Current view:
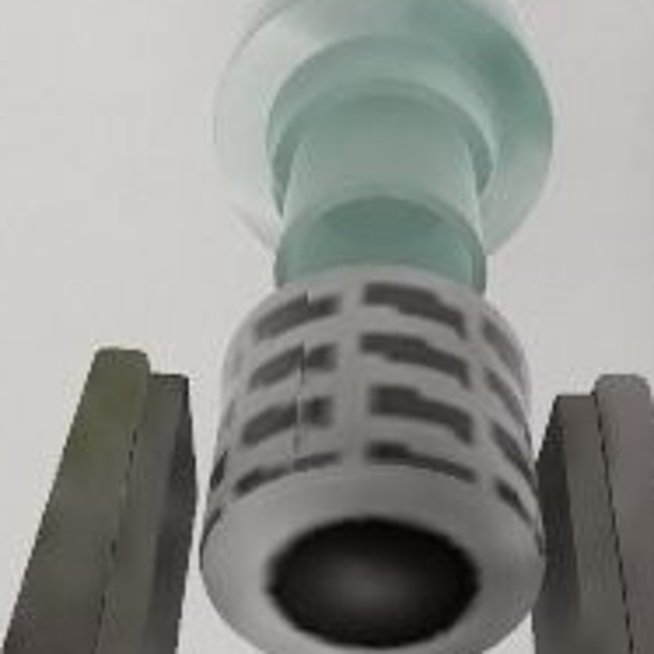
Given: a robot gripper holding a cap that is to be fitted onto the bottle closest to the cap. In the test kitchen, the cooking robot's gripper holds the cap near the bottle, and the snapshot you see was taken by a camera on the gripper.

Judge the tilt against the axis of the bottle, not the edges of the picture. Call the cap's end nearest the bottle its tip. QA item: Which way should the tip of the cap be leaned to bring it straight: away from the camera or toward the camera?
The tip should be leaned 2° away from the camera.
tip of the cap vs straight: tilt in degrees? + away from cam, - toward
-2°
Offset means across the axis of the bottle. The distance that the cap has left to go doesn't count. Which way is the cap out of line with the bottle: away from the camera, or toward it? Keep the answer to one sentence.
It is out of line away from the camera.
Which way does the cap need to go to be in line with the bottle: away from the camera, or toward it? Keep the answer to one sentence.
It needs to go toward the camera.
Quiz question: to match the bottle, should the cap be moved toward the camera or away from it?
Toward it
